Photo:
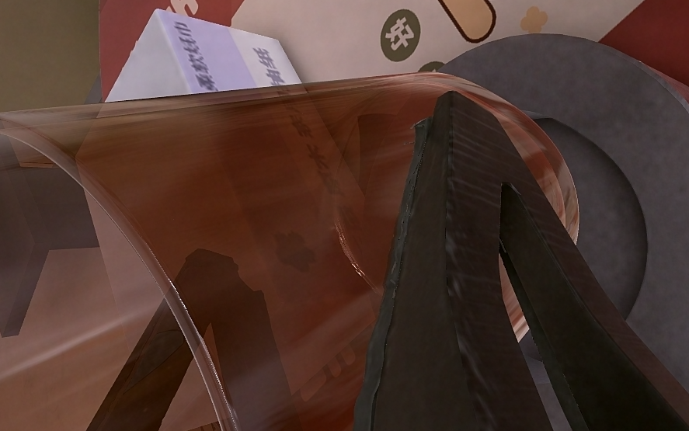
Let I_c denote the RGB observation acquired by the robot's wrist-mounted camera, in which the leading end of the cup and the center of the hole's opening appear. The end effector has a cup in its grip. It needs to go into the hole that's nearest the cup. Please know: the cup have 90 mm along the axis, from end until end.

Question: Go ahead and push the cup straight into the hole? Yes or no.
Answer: No. Tilt the cup's rear end 15 degrees up in the image and 4 degrees away from the camera, pivoting on its leading end. Shift the cup 8.9 mm down in the image and 5.4 mm toward the camera. Then slide it straight in.
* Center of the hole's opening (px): (510, 243)
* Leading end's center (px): (444, 210)
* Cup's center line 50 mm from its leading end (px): (294, 288)
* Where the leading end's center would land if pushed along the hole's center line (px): (490, 209)
